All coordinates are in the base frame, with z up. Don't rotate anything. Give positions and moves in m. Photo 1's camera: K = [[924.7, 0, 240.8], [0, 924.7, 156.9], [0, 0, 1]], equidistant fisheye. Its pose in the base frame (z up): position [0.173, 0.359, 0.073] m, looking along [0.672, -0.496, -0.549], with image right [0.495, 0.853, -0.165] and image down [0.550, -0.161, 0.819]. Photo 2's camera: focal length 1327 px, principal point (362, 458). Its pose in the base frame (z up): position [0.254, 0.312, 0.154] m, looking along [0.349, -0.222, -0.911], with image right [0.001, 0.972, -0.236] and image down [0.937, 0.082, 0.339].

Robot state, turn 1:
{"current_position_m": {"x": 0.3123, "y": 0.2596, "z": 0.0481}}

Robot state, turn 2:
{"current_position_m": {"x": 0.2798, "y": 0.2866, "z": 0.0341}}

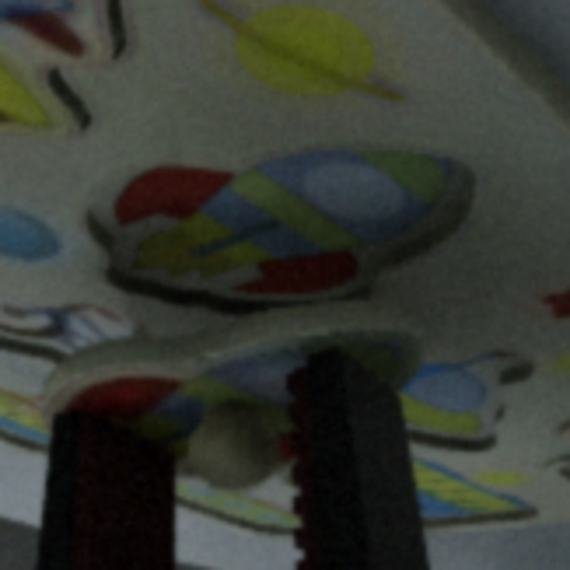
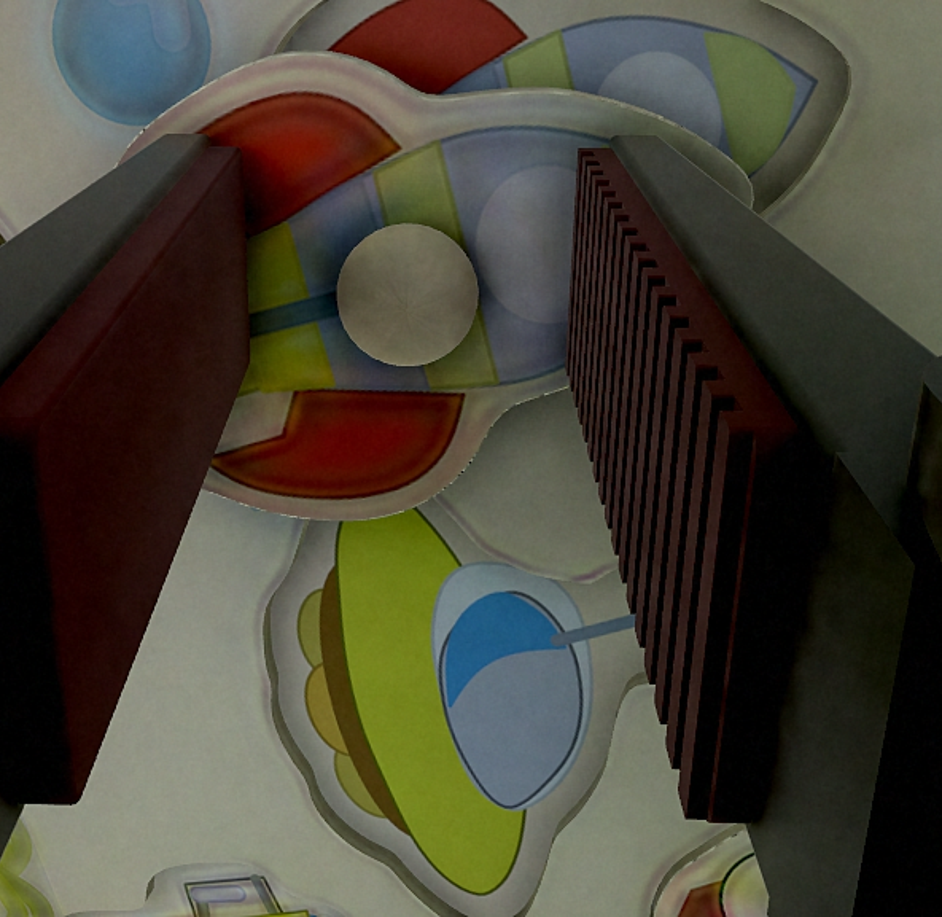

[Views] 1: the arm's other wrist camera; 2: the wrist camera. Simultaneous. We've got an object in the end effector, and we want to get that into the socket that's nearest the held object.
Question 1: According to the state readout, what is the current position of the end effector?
{"x": 0.2798, "y": 0.2866, "z": 0.0341}
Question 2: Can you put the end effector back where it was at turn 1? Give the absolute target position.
{"x": 0.3123, "y": 0.2596, "z": 0.0481}
